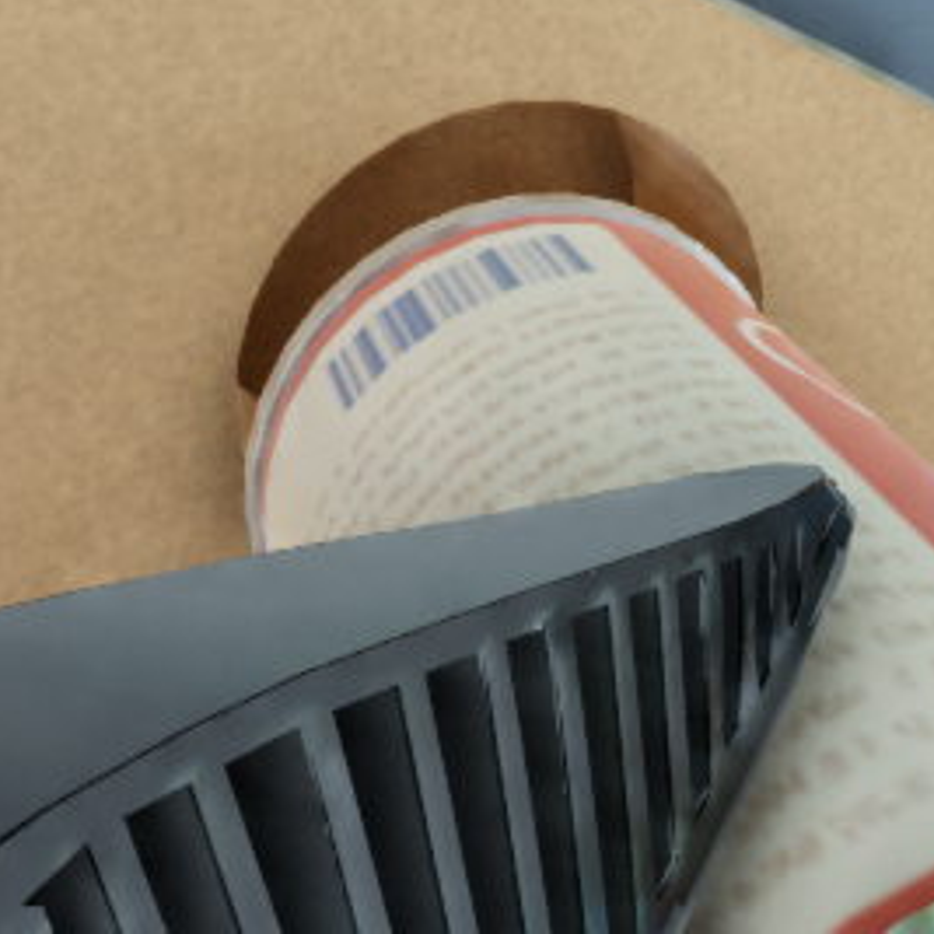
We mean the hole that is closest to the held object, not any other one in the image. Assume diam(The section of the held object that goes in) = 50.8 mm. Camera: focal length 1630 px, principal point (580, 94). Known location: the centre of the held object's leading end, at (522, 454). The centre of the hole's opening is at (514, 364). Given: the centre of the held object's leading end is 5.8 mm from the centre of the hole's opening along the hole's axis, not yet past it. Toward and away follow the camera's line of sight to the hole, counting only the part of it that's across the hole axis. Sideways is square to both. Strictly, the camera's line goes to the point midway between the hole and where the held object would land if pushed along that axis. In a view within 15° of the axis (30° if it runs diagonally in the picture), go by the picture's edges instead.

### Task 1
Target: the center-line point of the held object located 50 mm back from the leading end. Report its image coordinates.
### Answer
(744, 806)

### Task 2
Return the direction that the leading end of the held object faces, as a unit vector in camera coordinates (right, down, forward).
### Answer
[-0.32, -0.25, 0.92]

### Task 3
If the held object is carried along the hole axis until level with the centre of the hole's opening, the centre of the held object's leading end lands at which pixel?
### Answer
(503, 425)

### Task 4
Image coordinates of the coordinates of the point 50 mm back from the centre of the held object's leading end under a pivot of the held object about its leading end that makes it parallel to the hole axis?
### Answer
(768, 829)

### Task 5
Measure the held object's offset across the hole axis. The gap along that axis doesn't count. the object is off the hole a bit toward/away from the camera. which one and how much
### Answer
away, 4.8 mm

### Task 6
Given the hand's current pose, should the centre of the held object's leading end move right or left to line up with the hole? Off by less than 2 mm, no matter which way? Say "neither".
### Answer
right

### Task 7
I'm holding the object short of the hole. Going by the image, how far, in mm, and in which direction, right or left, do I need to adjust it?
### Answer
4.1 mm, right

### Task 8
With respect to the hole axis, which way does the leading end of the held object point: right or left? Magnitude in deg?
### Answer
0 degrees

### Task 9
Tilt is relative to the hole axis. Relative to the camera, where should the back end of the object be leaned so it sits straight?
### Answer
Away from the camera

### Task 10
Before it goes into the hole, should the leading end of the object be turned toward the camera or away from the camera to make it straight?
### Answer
toward

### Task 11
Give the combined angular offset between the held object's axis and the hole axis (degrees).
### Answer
3 degrees
